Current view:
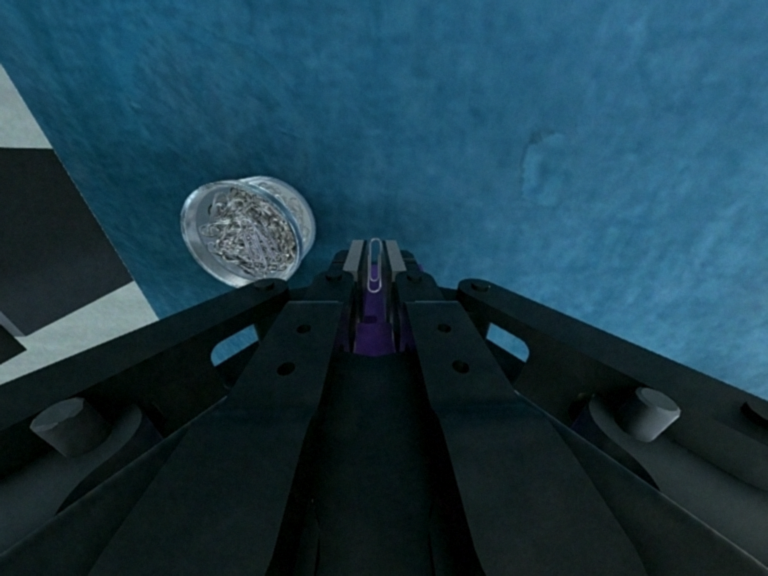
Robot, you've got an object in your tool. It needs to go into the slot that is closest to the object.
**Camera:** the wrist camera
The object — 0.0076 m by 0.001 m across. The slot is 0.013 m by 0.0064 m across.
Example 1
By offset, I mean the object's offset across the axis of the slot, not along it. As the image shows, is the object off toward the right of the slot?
Yes

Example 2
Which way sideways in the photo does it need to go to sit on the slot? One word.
left

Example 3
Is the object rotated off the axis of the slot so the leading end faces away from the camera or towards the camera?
towards

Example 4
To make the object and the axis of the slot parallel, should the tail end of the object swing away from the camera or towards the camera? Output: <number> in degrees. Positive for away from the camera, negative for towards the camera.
-9

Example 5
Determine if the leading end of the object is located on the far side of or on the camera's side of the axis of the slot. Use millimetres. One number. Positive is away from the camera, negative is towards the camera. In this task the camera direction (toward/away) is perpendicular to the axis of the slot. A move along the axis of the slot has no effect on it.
14.9

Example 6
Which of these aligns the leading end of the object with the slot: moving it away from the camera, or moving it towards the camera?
towards

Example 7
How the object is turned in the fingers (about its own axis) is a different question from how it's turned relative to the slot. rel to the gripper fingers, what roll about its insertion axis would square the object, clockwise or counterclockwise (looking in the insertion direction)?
clockwise

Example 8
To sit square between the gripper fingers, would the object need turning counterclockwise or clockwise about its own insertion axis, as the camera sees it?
Clockwise
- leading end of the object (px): [374, 292]
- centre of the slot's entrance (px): [363, 319]
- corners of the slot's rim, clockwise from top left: [351, 315], [377, 315], [377, 323], [350, 323]
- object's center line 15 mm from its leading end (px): [374, 265]
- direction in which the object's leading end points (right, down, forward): [-0.02, 0.93, 0.36]
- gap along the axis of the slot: 6.4 mm
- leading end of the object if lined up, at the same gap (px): [363, 308]
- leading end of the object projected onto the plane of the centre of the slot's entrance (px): [374, 302]
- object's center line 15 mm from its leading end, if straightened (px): [373, 266]
